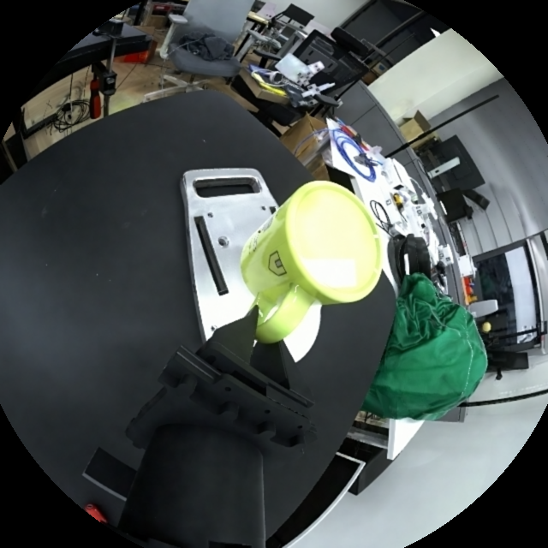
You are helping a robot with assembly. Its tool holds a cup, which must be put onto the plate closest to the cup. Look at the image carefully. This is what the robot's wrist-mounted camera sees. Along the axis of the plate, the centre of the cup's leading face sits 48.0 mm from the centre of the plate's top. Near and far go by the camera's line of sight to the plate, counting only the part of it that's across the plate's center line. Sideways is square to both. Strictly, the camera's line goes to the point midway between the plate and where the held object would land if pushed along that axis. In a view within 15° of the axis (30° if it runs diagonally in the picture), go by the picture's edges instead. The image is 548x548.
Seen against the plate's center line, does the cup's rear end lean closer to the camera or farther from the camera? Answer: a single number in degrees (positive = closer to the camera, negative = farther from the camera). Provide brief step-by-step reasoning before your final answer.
If it were straight, the cup would be seen about 37° from end-on
It's seen about 29° from end-on
Its rear end leans 37 - 29 = 8° closer to the camera, so its leading end points farther from the camera
Answer: +8
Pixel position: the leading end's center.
(280, 266)
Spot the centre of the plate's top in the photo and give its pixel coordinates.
(256, 258)
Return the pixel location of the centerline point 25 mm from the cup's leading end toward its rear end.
(292, 260)
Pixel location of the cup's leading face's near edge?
(246, 287)
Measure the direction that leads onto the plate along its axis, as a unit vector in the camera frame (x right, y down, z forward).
[-0.51, 0.25, 0.82]
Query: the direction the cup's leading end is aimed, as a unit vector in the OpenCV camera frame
[-0.40, 0.17, 0.90]
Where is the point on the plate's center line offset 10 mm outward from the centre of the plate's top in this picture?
(260, 255)
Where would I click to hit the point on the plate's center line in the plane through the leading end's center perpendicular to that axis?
(277, 244)
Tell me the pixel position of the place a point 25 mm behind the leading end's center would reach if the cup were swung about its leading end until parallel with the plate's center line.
(295, 258)
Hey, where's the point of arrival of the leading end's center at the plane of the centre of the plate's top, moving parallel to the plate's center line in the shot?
(259, 277)
